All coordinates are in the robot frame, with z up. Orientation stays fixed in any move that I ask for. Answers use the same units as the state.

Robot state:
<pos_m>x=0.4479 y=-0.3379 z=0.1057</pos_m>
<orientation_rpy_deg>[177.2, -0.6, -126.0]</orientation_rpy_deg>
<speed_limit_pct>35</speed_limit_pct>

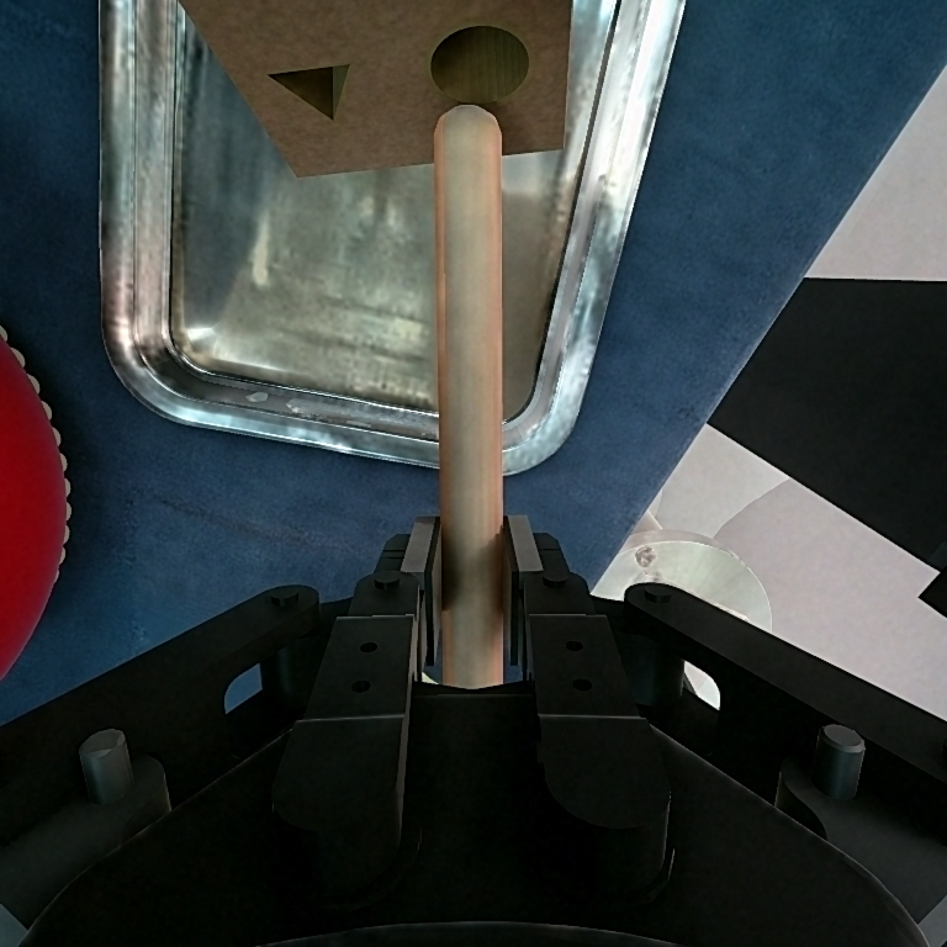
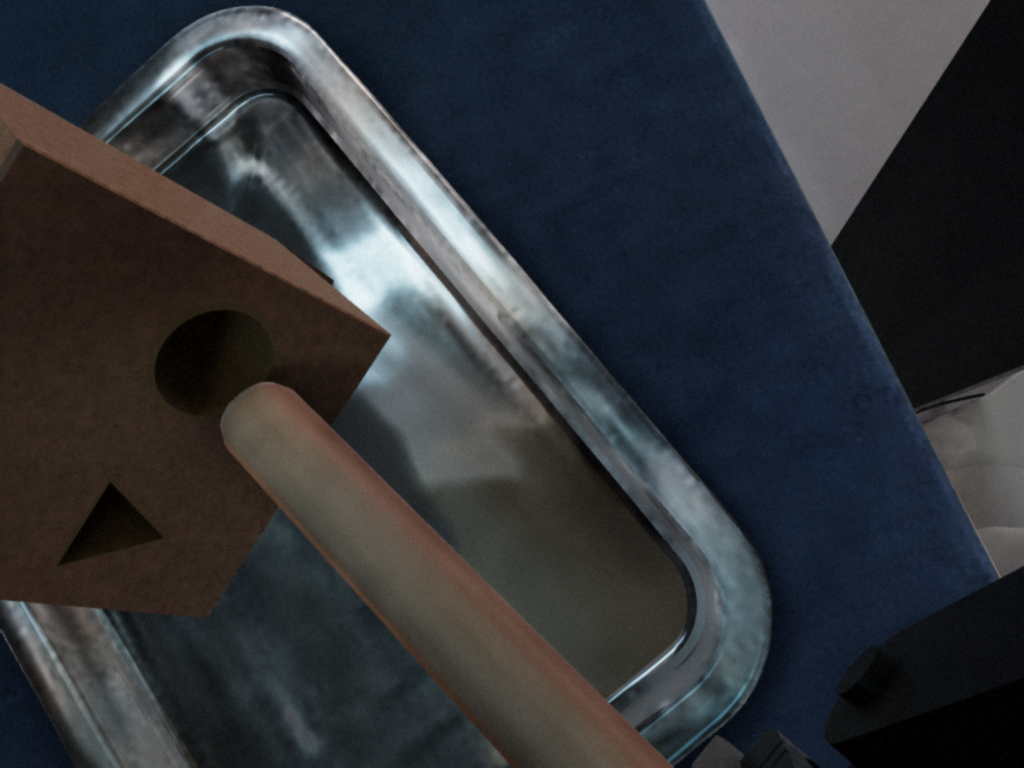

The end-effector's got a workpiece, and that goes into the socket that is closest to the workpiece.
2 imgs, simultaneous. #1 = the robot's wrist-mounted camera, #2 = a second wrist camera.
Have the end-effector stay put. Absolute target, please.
x=0.4479 y=-0.3379 z=0.1057

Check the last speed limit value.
35%
